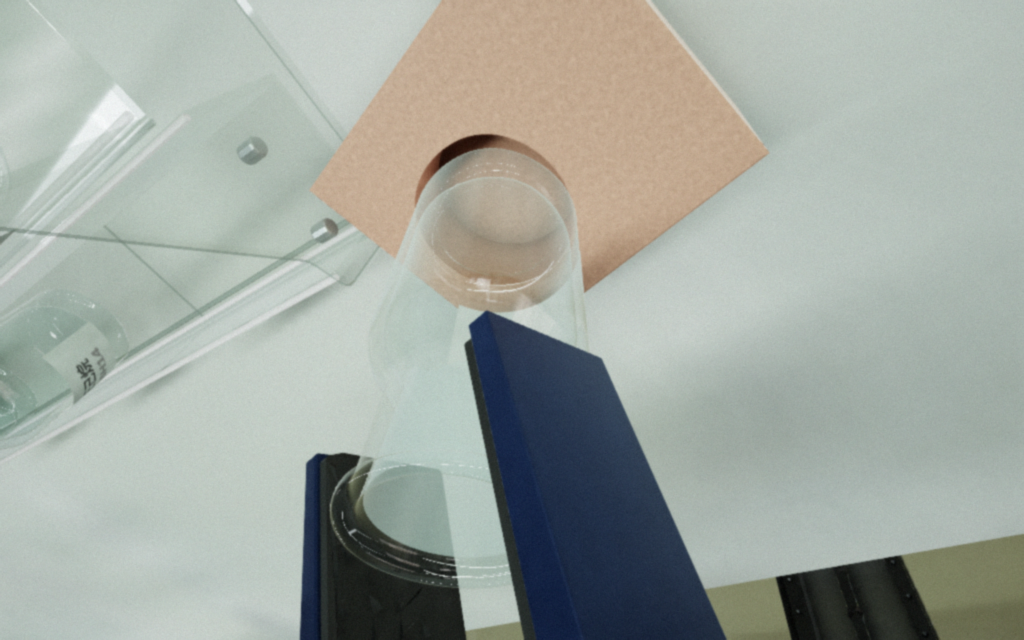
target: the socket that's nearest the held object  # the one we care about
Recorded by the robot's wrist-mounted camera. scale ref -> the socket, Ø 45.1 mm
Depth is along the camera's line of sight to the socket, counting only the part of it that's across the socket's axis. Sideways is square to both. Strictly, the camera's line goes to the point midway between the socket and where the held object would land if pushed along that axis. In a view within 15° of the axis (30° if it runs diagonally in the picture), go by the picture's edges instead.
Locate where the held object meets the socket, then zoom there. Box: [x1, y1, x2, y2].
[180, 30, 740, 590]
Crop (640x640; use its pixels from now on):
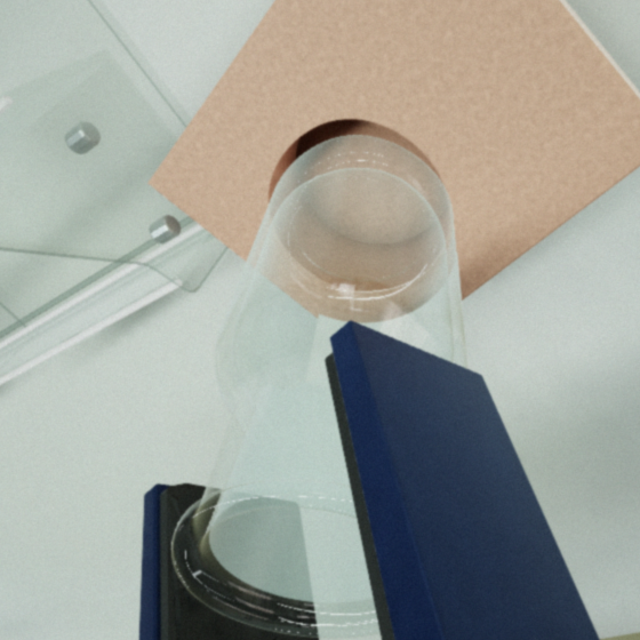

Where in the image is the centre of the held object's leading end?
[362, 222]

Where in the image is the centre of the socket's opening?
[357, 212]

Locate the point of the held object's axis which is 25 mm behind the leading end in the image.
[353, 282]

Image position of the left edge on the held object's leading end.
[273, 191]

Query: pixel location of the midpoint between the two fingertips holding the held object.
[308, 443]

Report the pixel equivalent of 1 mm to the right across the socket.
4.1

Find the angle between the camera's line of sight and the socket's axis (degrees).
28

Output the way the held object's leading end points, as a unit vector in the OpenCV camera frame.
[0.05, -0.64, 0.77]

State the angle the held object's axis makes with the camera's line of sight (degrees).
30

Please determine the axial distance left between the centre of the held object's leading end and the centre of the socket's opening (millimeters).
4.4

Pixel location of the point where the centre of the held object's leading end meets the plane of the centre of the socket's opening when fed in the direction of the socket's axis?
[365, 213]

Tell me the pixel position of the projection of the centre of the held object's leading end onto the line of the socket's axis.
[354, 221]

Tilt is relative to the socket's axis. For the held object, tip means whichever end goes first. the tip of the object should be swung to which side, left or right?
right

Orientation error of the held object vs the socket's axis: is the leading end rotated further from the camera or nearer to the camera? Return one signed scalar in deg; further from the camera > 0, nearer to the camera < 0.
-1

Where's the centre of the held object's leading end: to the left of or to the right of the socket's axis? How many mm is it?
1.8 mm right

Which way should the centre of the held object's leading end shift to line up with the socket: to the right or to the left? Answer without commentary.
Left
